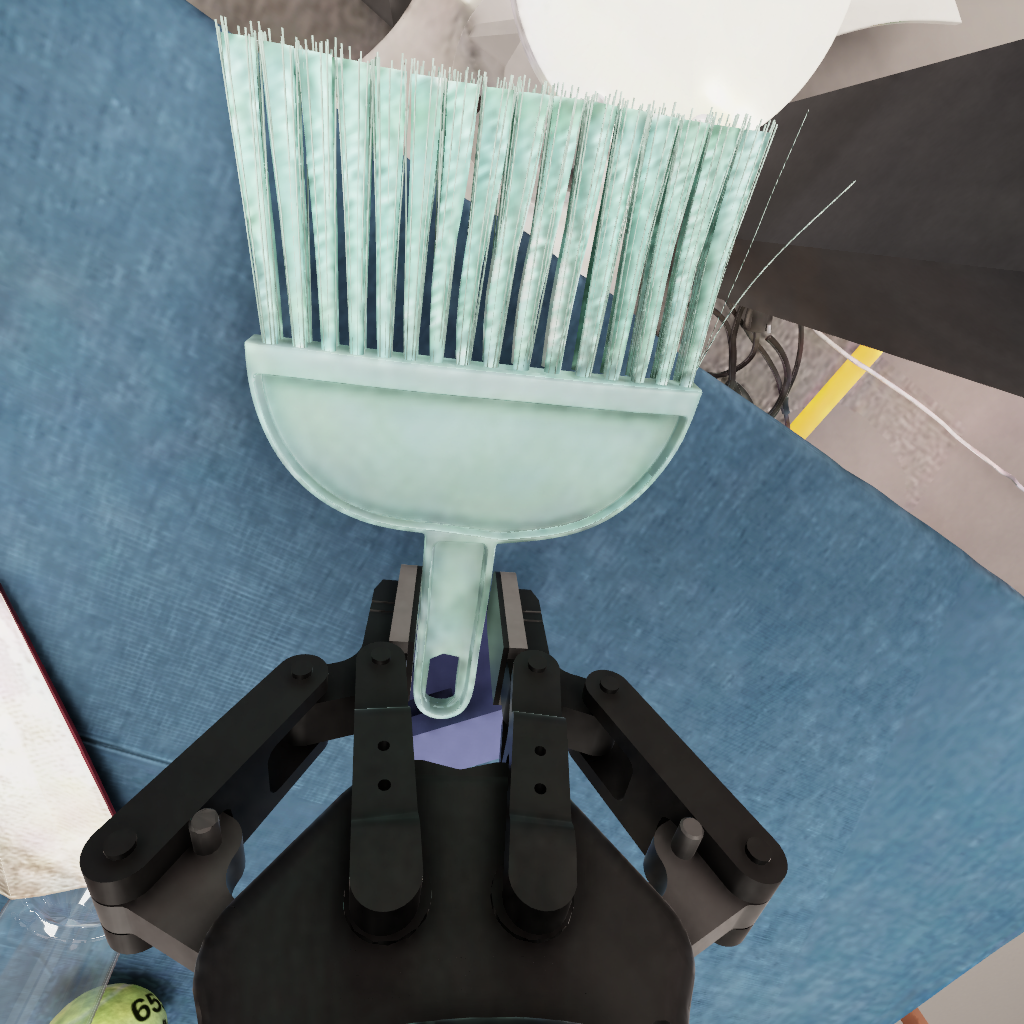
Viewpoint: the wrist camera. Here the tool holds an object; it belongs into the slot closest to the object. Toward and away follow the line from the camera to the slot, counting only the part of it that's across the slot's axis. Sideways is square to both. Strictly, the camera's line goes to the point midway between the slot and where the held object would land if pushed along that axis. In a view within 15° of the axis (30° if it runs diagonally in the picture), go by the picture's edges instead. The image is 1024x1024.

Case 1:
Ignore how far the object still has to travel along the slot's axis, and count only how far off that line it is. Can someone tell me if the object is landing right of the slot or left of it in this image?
It's landing right of it.
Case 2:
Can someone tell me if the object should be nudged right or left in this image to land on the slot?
It should be nudged left.
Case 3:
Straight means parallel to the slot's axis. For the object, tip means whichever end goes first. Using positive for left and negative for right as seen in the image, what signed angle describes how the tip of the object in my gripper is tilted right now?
21°
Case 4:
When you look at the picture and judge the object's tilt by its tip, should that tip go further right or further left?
The tip should go further right.
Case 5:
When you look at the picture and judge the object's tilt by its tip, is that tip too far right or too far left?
The tip is too far left.
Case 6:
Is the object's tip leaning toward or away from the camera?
It's leaning away from the camera.
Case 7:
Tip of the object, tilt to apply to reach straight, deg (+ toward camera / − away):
10°
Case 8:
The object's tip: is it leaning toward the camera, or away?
away
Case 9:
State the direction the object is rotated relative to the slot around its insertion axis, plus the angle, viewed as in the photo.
clockwise, 2°
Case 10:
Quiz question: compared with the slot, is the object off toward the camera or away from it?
Toward it
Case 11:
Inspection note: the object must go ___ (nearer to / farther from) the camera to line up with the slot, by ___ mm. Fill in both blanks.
Farther from, 10.0 mm
